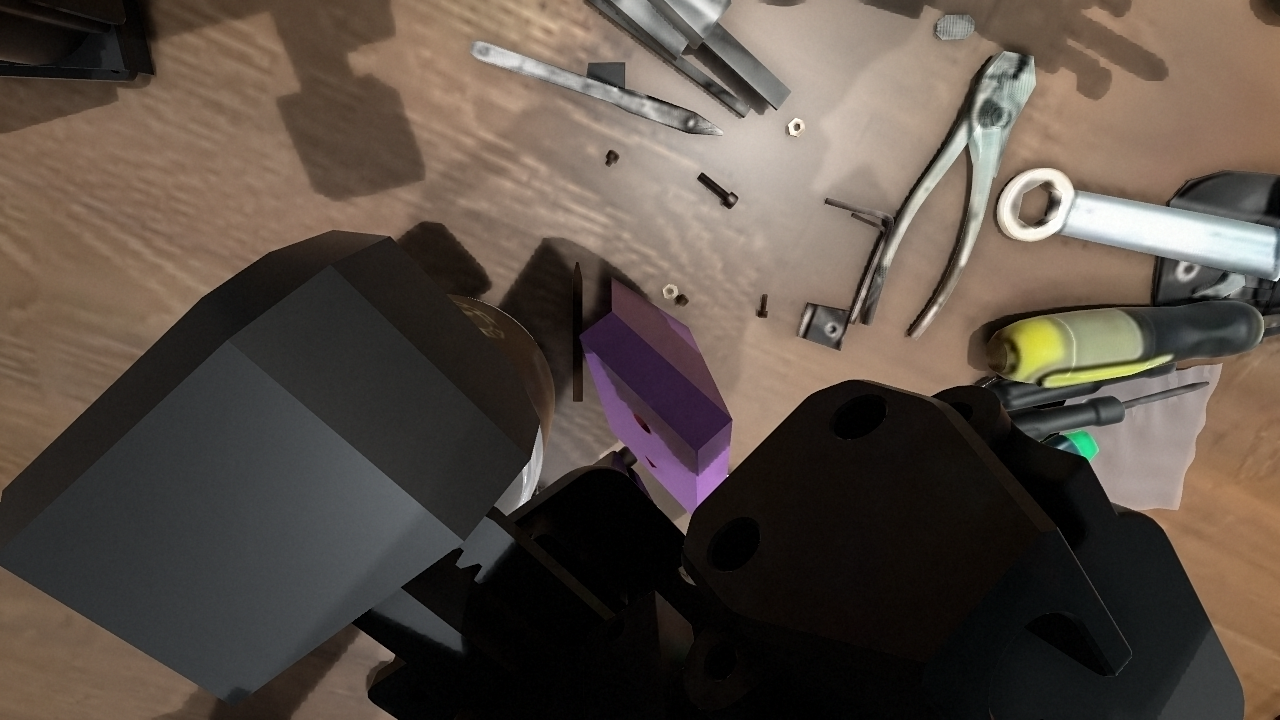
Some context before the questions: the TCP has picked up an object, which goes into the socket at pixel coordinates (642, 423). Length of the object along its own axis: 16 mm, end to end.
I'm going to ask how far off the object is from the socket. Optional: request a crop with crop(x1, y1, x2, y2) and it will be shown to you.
crop(600, 370, 710, 480)
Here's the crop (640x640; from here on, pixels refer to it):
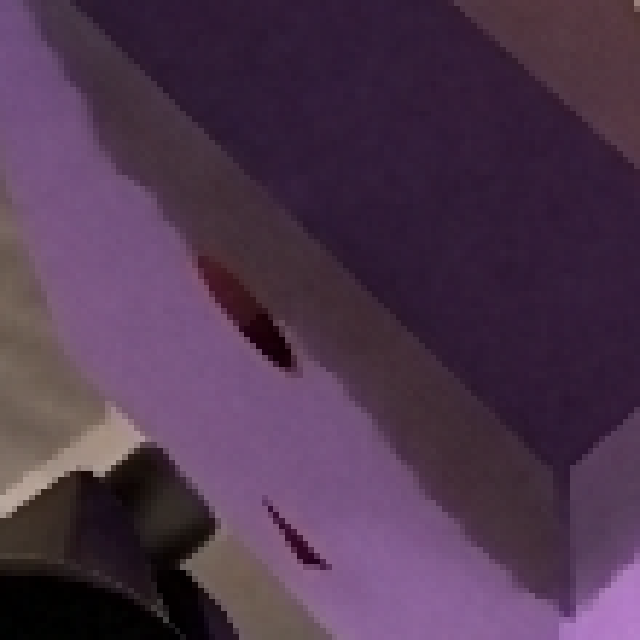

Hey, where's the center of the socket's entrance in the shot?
[245, 312]

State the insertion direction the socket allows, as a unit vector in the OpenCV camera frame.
[0.75, -0.60, 0.28]

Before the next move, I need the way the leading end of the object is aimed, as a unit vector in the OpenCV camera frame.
[0.77, -0.64, 0.07]

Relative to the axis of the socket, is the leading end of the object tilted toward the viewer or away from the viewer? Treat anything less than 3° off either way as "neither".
toward

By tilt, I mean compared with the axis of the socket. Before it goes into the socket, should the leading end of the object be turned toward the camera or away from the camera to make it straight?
away

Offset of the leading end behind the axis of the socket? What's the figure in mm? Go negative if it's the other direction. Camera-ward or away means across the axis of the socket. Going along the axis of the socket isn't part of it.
-15.7

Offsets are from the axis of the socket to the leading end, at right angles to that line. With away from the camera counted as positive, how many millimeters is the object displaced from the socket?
-15.7 mm
